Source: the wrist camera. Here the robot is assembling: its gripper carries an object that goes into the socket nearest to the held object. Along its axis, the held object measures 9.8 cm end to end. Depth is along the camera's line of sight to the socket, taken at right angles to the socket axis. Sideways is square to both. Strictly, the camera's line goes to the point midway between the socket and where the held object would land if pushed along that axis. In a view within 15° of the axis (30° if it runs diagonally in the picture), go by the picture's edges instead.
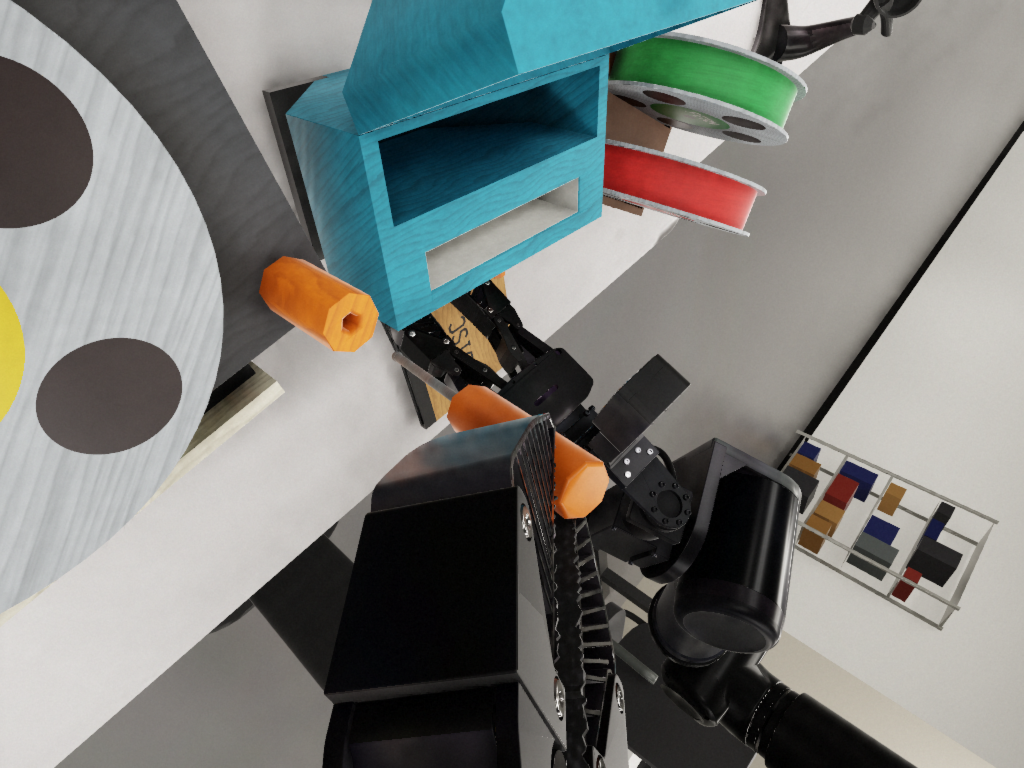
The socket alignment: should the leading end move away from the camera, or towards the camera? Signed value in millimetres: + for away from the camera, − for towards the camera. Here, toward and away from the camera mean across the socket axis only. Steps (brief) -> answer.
Leading end at (394, 355), socket at (352, 323)
Gap along the axis ≈ 23.4 mm
Pushed straight in, it lands at (354, 330)
Its miss has a component of 5.7 px away from the camera
Scale that way ≈ 2.17 px/mm
Offset = 5.7 / 2.17 = 2.6 mm
Answer: -2.6
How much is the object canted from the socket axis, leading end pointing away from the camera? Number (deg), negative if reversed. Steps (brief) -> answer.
If it were straight, the object would be seen about 46° from end-on
It's seen about 31° from end-on
Its back end leans 46 - 31 = 15° towards the camera, so its leading end points away from the camera
Answer: 15
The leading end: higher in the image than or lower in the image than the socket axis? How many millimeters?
lower, 1.7 mm
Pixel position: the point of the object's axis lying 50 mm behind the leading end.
(472, 410)
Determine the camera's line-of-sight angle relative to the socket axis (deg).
41 deg
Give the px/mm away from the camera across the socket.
2.2
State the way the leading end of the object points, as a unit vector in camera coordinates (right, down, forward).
[-0.57, -0.34, 0.74]
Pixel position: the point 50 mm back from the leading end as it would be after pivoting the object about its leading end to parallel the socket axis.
(500, 419)
